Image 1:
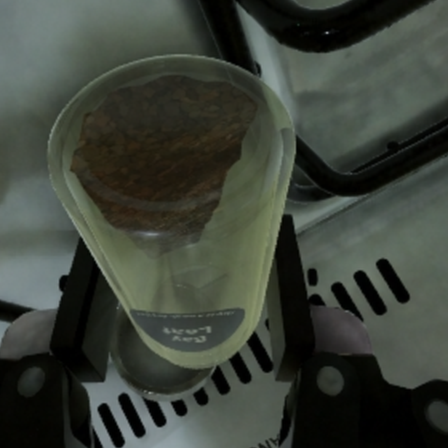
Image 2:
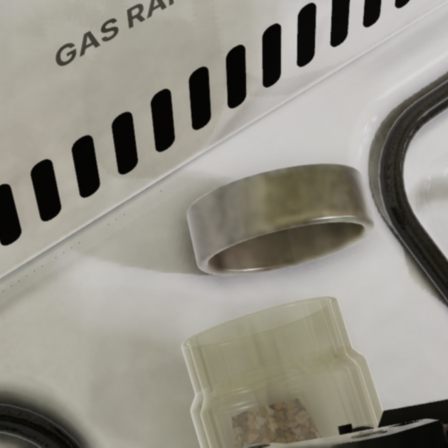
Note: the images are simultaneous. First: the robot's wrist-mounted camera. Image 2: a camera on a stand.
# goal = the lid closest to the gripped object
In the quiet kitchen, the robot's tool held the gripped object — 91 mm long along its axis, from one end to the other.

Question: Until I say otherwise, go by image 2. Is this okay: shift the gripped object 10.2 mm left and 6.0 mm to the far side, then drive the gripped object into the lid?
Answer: No. That move goes the wrong way. Tilt the gripped object's tail end 4.4° left and 2.5° to the near side, pivoting on its leading end. Shift the gripped object 10.2 mm right and 6.0 mm to the far side. Then push it straight in.
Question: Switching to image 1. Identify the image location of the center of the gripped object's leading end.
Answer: [198, 311]
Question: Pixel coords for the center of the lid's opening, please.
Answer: [166, 332]
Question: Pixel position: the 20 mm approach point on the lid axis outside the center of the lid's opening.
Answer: [164, 313]
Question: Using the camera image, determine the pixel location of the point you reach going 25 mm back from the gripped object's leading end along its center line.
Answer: [194, 282]
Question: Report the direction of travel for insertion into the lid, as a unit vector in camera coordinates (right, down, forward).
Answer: [-0.05, 0.60, 0.80]
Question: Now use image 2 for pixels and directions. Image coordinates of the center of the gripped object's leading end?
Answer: [258, 322]
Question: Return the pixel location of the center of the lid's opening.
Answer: [286, 248]
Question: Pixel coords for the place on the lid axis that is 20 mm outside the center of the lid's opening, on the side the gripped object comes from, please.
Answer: [305, 329]
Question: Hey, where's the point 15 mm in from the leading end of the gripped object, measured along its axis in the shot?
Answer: [278, 384]
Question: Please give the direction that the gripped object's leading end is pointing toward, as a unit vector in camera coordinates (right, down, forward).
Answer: [-0.28, -0.93, 0.21]
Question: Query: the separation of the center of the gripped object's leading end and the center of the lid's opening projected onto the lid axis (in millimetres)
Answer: 17.0
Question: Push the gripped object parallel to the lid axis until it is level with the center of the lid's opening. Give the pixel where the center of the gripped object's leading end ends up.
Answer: [243, 253]
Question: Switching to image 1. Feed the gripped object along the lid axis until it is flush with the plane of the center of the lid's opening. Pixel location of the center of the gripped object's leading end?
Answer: [197, 327]
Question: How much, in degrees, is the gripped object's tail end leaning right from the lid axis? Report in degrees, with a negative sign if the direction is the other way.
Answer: -5.0
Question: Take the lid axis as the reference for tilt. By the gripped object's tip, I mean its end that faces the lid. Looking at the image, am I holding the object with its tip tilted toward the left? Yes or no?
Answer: No
